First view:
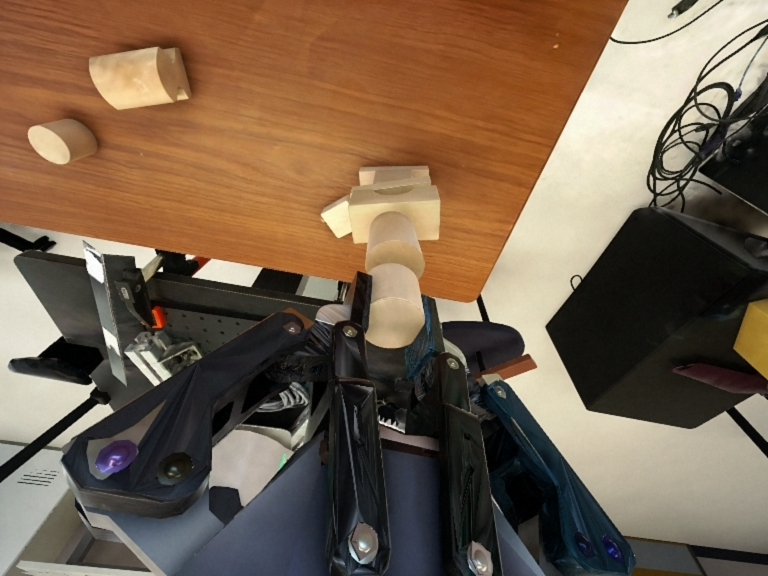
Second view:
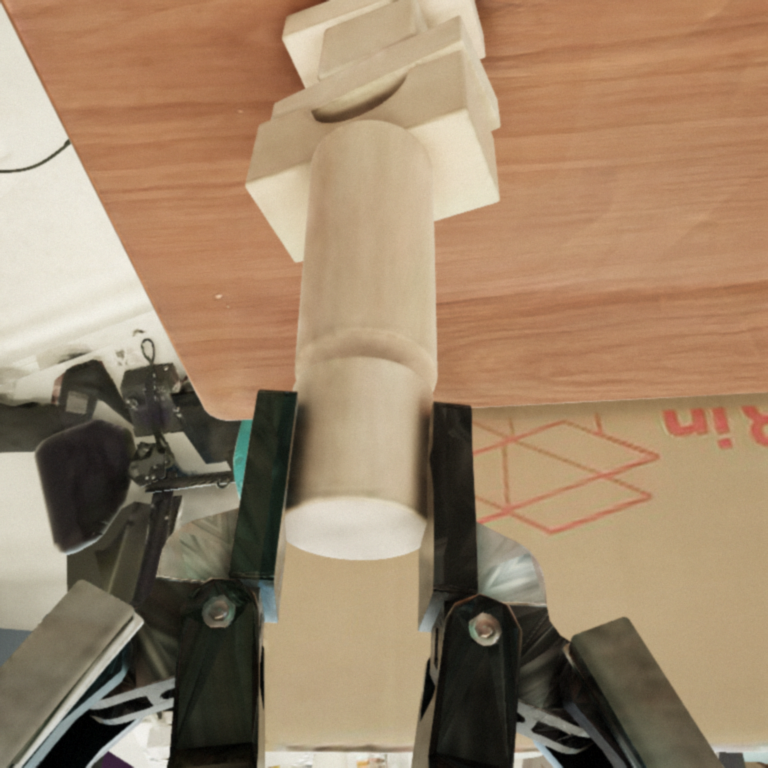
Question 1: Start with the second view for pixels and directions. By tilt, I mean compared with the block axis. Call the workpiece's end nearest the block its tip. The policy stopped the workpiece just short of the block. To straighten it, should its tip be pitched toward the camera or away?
Its tip should be pitched away from the camera.

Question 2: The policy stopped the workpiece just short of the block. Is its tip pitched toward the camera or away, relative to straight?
Its tip is pitched toward the camera.

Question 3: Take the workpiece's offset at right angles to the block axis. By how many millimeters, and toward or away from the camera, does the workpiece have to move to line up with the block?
6.1 mm away from the camera.

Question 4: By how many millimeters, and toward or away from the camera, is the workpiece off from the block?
6.1 mm toward the camera.
